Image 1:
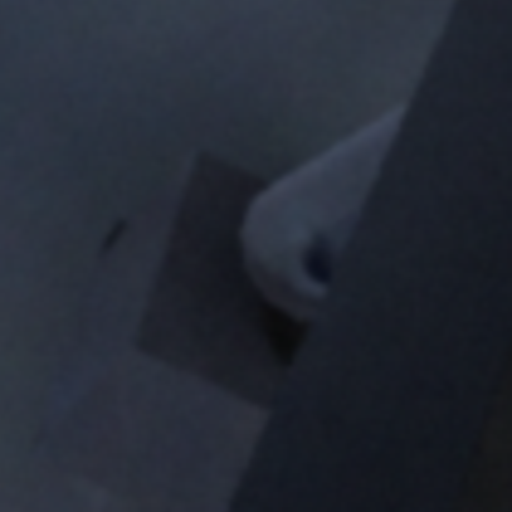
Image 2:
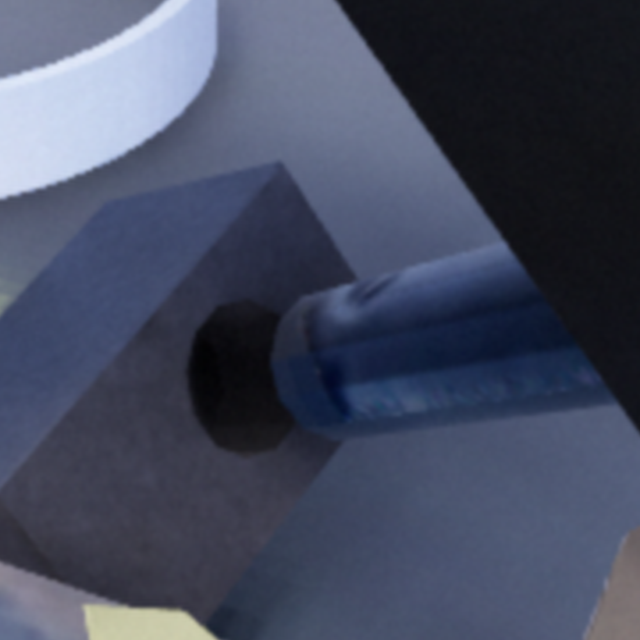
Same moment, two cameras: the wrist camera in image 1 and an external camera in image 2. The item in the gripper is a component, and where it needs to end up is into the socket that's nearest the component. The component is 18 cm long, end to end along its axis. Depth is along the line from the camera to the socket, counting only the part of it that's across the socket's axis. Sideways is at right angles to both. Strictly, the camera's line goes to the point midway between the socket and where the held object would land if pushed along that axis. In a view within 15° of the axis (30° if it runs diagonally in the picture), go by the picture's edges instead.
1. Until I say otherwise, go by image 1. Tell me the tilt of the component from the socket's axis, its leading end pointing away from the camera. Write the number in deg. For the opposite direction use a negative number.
6
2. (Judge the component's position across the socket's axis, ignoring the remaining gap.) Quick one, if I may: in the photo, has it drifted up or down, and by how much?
Up, 7.0 mm
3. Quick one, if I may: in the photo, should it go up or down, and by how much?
Down, 7.0 mm
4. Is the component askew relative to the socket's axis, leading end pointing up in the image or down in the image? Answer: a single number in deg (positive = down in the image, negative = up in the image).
-9
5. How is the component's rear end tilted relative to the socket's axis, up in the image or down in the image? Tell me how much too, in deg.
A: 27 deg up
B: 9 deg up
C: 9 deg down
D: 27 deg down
C
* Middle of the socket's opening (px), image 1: (328, 326)
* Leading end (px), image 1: (304, 249)
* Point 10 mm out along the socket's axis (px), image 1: (379, 281)
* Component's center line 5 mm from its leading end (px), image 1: (331, 235)
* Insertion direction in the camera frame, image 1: [-0.46, 0.48, 0.75]
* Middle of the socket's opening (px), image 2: (247, 378)
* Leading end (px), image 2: (334, 365)
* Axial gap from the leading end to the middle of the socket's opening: 4.3 mm
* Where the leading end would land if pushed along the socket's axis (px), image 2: (300, 367)
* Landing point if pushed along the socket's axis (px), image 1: (284, 269)
